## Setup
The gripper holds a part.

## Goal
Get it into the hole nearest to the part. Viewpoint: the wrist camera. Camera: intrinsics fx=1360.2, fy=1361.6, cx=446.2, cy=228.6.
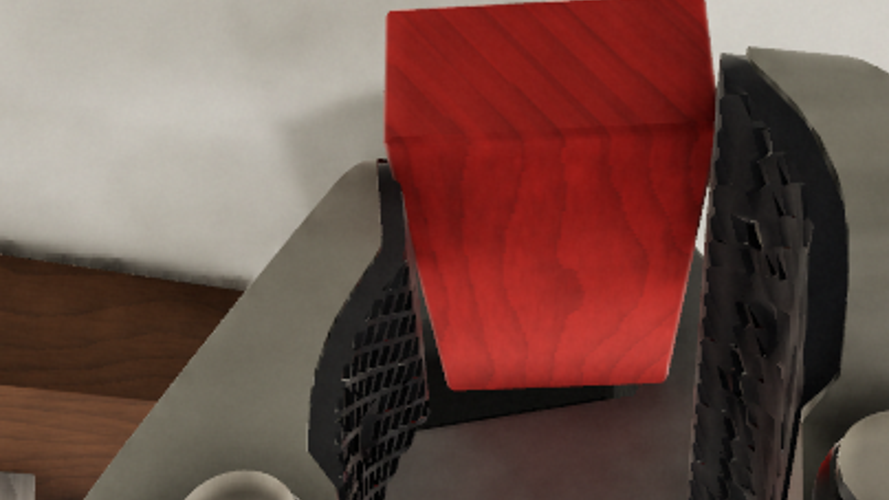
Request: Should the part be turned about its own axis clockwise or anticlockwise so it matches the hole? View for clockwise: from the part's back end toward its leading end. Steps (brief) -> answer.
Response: Across its leading end, its midline runs from (447, 374) to (665, 365)
Matched to the hole, that would run from (448, 387) to (663, 352)
So it's rolled about 8° clockwise
Answer: anticlockwise
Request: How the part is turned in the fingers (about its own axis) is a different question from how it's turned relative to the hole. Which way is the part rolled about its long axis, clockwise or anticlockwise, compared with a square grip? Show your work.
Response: Across its leading end, its midline runs from (447, 374) to (665, 365)
Square in the fingers, that would run from (447, 371) to (666, 368)
So it's rolled about 2° anticlockwise
Answer: anticlockwise
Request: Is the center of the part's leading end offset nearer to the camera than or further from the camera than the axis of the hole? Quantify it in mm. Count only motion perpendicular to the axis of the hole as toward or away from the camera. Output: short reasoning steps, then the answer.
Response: Leading end at (556, 370), hole at (502, 360)
Gap along the axis ≈ 0.6 mm
Pushed straight in, it lands at (556, 371)
Its miss has a component of 15.5 px nearer to the camera
Scale that way ≈ 7.09 px/mm
Offset = 15.5 / 7.09 = 2.2 mm
Answer: 2.2 mm nearer
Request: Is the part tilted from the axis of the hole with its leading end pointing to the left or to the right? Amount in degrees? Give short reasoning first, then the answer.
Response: Leading end at (556, 370)
50 mm back along its center line: (550, 172)
If it were straight, that would be at (548, 159)
The difference has a component of 0.9 px to the right
At about 10.38 px/mm, that's 0.9 / 10.38 = 0.1 mm
Its back end leans asin(0.1 / 50) = 0° that way
Answer: 0°
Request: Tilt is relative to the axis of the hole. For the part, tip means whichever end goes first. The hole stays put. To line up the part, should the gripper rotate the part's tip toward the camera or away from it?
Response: Rotate the tip 2° toward the camera.
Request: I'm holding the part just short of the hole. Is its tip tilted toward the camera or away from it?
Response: Away from the camera.
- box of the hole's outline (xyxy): [369, 287, 641, 436]
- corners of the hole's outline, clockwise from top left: (369, 328), (616, 287), (641, 394), (383, 436)
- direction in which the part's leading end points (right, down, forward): [0.08, 0.47, 0.88]
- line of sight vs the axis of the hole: 24°
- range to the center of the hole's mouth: 17.8 cm
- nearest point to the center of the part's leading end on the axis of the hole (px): (502, 358)
